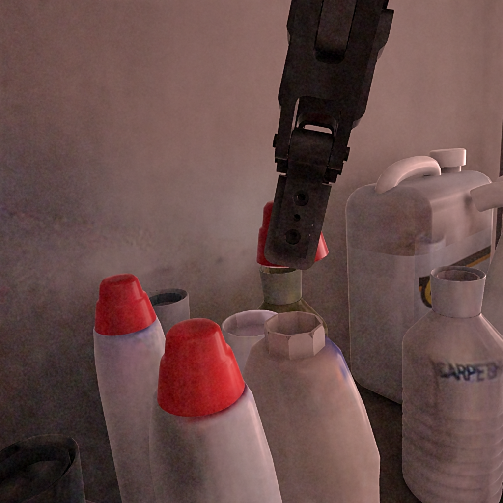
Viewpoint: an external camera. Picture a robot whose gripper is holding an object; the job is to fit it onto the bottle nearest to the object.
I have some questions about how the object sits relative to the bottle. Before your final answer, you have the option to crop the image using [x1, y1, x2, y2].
[220, 220, 350, 350]
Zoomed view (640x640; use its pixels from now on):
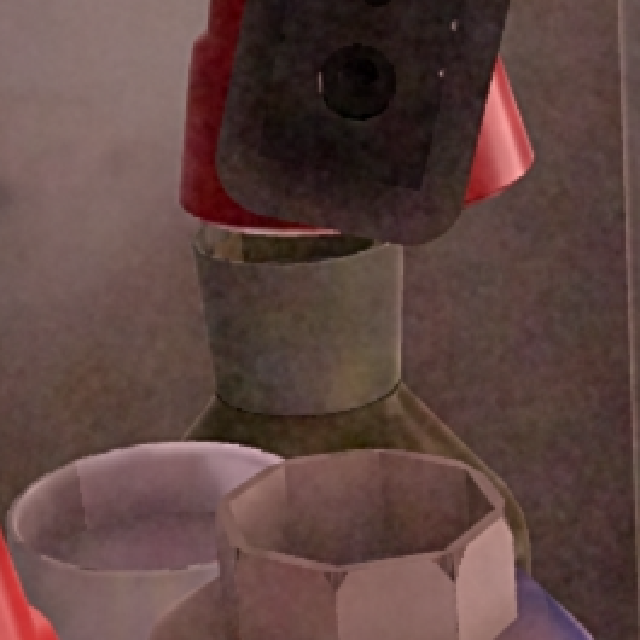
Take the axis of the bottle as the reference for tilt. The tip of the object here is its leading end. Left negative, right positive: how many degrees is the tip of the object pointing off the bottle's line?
3°
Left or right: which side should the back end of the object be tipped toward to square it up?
Right
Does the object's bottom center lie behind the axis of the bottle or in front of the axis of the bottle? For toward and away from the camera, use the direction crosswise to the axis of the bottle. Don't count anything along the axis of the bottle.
Behind
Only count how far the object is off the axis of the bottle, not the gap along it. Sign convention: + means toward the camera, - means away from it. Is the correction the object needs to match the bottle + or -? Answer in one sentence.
The correction is +.
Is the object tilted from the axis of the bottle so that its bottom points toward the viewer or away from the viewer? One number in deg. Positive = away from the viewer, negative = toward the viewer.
-1
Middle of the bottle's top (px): [359, 505]
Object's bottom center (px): [355, 184]
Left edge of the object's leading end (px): [179, 206]
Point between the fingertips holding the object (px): [360, 103]
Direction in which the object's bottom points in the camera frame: [0.14, 0.96, 0.23]
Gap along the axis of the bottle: 28.1 mm
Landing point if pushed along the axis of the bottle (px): [373, 448]
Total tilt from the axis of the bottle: 3°
